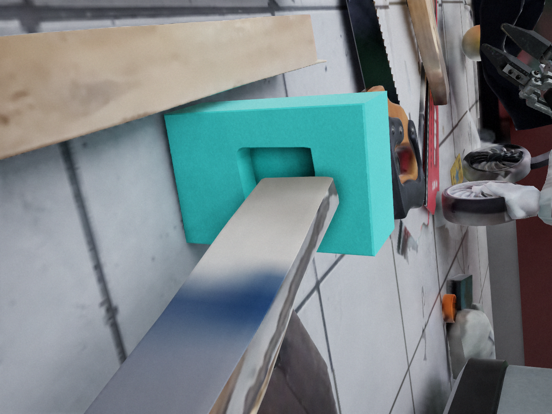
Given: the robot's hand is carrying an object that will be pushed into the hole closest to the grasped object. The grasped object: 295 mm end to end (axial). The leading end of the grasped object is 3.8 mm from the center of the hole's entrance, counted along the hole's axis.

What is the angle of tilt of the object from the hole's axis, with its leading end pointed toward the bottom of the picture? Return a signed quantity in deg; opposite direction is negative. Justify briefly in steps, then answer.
Leading end at (300, 197)
50 mm back along its center line: (258, 274)
If it were straight, that would be at (243, 241)
The difference has a component of 32.6 px toward the bottom of the picture
At about 2.59 px/mm, that's 32.6 / 2.59 = 12.6 mm
Its back end leans asin(12.6 / 50) = 15° that way, so its leading end points toward the top of the picture
Final answer: -15
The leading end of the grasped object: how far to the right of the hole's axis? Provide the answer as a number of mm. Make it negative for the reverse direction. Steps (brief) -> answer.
Leading end at (300, 197), hole at (275, 174)
Gap along the axis ≈ 3.8 mm
Pushed straight in, it lands at (304, 194)
Its miss has a component of 29.1 px to the right
Scale that way ≈ 2.15 px/mm
Offset = 29.1 / 2.15 = 13.5 mm
Final answer: 13.5
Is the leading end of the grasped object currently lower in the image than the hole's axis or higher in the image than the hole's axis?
Lower
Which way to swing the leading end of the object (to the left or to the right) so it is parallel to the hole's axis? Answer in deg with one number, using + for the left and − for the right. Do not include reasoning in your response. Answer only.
-5
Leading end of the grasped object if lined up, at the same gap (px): (271, 176)
